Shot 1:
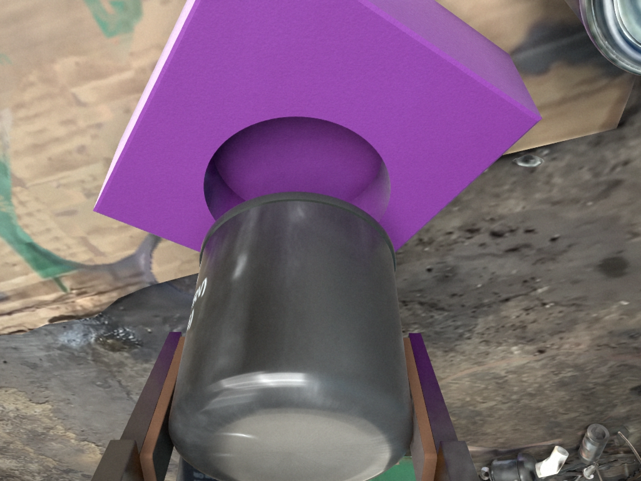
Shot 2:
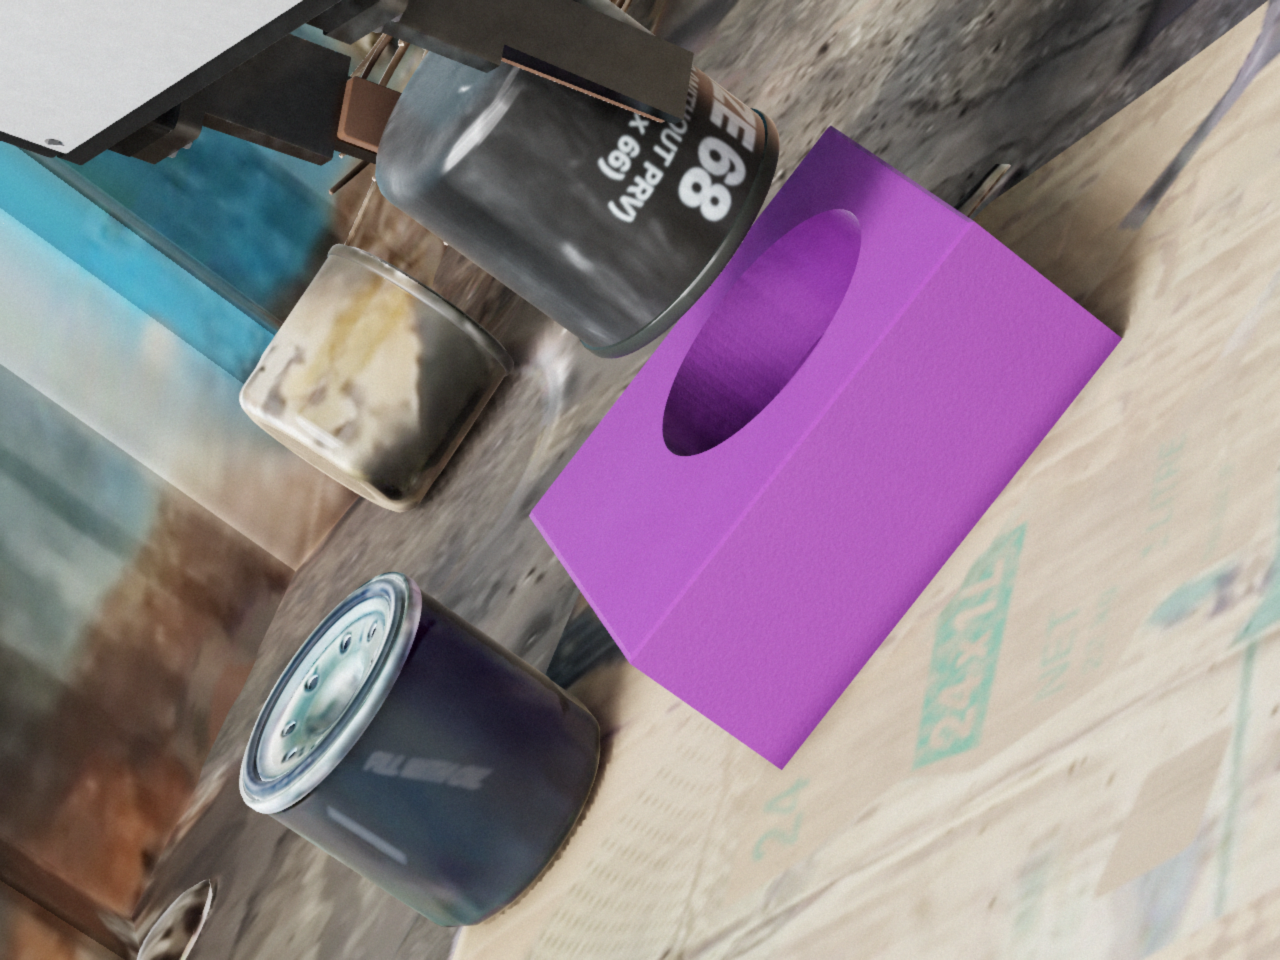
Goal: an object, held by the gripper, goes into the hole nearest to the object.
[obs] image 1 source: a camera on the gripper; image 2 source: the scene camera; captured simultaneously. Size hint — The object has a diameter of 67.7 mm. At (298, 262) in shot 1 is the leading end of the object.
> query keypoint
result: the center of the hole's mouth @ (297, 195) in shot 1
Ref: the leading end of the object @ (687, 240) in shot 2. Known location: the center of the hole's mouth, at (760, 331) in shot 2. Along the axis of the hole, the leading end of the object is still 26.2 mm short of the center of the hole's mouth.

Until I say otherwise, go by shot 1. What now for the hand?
Shift the object 0.6 mm left and 7.9 mm to the near side. Then guide it straight in.
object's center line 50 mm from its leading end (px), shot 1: (293, 389)
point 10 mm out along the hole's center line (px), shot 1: (297, 214)
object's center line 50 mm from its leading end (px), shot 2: (519, 116)
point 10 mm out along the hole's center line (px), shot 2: (727, 307)
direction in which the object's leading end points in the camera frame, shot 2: [0.76, 0.54, 0.37]
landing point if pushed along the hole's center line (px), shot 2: (772, 305)
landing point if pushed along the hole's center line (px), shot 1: (299, 211)
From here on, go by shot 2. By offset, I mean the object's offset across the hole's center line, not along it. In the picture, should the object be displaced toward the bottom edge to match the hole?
Yes
